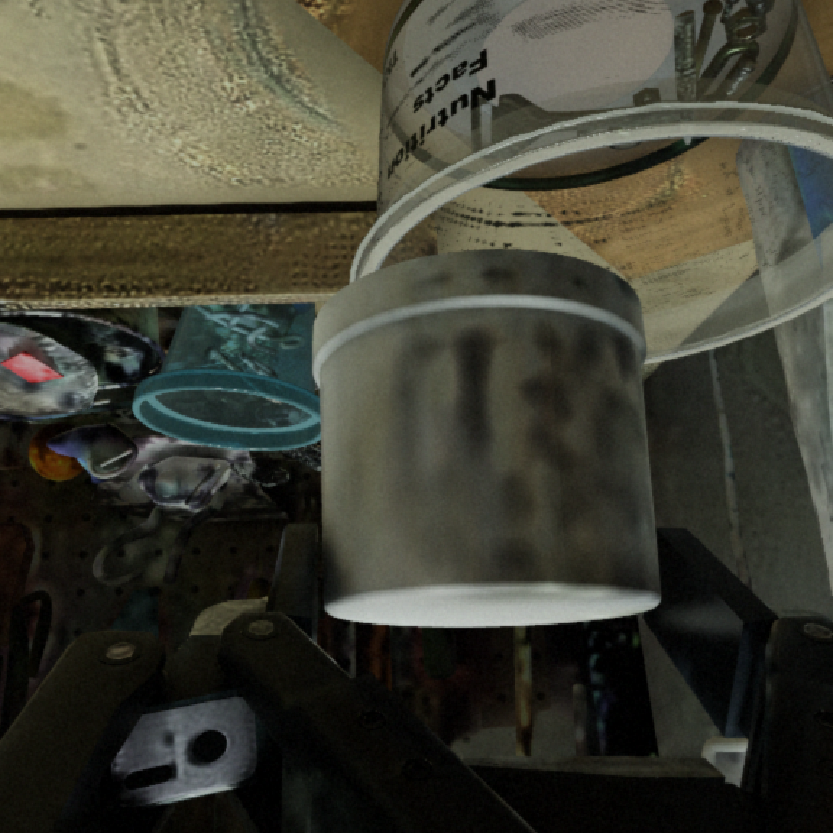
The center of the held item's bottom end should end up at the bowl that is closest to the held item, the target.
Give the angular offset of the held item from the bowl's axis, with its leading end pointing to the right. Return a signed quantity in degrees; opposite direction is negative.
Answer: 0.7

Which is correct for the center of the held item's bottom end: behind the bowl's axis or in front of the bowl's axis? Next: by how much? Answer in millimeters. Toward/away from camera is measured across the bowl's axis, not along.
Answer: In front, 7.4 mm

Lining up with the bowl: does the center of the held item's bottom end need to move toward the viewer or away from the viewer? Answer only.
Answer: Away

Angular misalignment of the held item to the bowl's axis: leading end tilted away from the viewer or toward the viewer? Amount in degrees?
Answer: Away, 3.2°

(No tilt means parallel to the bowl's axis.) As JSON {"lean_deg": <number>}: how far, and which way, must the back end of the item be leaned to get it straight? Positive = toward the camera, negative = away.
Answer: {"lean_deg": -3.2}

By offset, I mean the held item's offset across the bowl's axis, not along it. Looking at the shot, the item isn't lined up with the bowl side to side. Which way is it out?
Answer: Left

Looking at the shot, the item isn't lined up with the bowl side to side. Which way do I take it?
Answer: Right

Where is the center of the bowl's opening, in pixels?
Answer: (604, 285)

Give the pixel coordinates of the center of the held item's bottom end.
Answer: (473, 334)

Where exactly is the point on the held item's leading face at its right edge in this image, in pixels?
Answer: (642, 315)

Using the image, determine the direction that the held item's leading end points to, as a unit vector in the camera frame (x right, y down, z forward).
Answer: [-0.01, -0.93, 0.36]

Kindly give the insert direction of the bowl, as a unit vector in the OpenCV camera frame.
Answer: [-0.03, -0.95, 0.31]

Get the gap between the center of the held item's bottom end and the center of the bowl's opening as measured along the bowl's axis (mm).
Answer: 10.9 mm

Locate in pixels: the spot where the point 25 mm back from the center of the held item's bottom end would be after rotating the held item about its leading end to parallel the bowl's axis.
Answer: (482, 444)

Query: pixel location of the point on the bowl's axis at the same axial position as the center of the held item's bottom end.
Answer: (610, 330)

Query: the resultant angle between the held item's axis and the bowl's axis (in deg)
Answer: 3.3°
